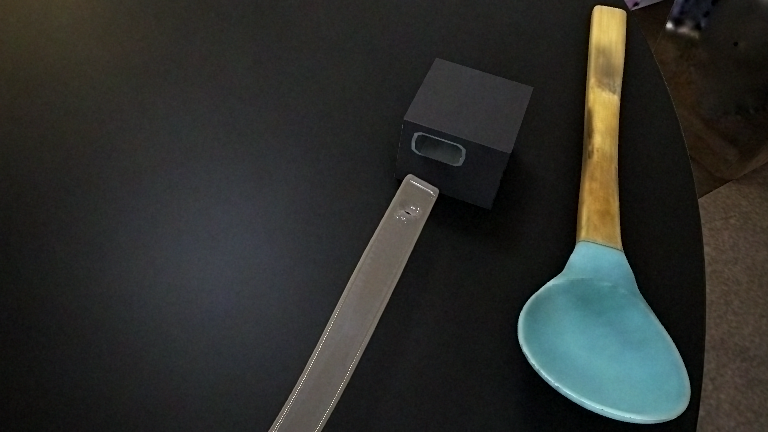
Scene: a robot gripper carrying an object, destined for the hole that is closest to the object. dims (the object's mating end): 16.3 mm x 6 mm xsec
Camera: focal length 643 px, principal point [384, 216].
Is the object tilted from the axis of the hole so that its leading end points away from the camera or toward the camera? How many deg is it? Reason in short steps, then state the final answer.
Leading end at [422, 184]
50 mm back along its center line: [381, 262]
If it were straight, that would be at [382, 272]
The difference has a component of 8.0 px toward the camera
At about 1.52 px/mm, that's 8.0 / 1.52 = 5.3 mm
Its rear end leans asin(5.3 / 50) = 6° that way, so its leading end points away from the camera
Answer: away, 6 deg

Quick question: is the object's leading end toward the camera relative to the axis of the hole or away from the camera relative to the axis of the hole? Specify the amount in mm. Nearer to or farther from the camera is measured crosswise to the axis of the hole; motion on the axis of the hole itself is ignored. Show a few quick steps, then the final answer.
Leading end at [422, 184], hole at [438, 149]
Gap along the axis ≈ 17.2 mm
Pushed straight in, it lands at [434, 158]
Its miss has a component of 9.4 px away from the camera
Scale that way ≈ 1.64 px/mm
Offset = 9.4 / 1.64 = 5.7 mm
Answer: away, 5.7 mm

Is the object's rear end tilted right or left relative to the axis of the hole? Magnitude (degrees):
left, 2 deg

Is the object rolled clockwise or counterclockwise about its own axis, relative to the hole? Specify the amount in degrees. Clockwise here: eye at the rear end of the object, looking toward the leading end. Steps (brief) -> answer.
Across its leading end, its midline runs from [406, 175] to [438, 192]
Matched to the hole, that would run from [405, 177] to [440, 190]
So it's rolled about 12° clockwise
Answer: clockwise, 12 deg

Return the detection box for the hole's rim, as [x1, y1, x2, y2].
[414, 134, 461, 163]

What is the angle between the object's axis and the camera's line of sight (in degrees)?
41 deg

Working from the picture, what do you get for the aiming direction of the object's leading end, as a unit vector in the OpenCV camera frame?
[0.35, -0.62, 0.70]

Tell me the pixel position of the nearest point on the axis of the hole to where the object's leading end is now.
[426, 175]

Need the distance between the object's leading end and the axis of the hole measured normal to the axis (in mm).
5.7 mm
